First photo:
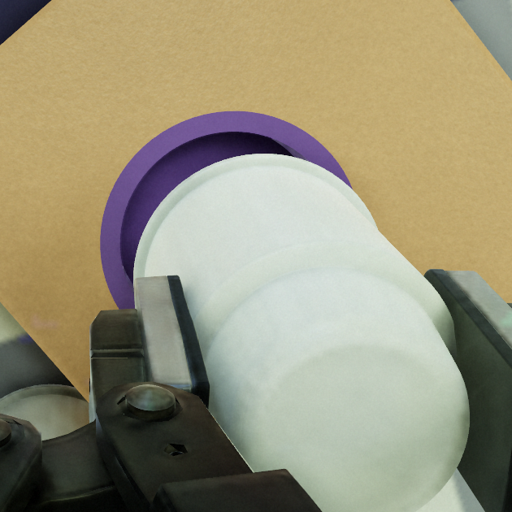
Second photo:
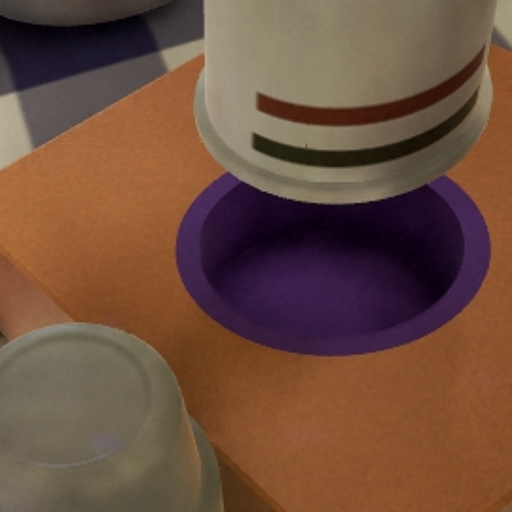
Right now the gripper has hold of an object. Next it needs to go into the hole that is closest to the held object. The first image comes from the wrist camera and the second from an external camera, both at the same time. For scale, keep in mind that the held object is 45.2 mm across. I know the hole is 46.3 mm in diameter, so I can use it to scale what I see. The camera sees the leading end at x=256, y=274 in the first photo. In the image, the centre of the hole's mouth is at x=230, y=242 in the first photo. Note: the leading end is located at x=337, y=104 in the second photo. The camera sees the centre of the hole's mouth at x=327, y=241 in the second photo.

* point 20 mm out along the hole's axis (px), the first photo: x=245, y=259
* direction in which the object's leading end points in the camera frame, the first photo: [0.02, -0.28, 0.96]
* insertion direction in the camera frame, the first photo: [0.03, -0.20, 0.98]
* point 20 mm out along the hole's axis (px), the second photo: x=332, y=156
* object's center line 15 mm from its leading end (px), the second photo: x=343, y=29
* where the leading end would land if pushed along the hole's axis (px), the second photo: x=328, y=243
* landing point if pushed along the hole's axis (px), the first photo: x=230, y=245
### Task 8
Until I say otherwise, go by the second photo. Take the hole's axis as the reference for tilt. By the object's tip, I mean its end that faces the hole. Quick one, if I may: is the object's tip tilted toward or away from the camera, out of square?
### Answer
Away
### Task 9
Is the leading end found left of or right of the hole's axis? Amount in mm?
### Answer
right, 0.2 mm
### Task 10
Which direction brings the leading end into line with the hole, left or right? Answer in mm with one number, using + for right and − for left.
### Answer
-0.2
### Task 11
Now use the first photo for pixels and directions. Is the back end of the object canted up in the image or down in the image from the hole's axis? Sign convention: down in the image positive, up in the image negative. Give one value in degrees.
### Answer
5
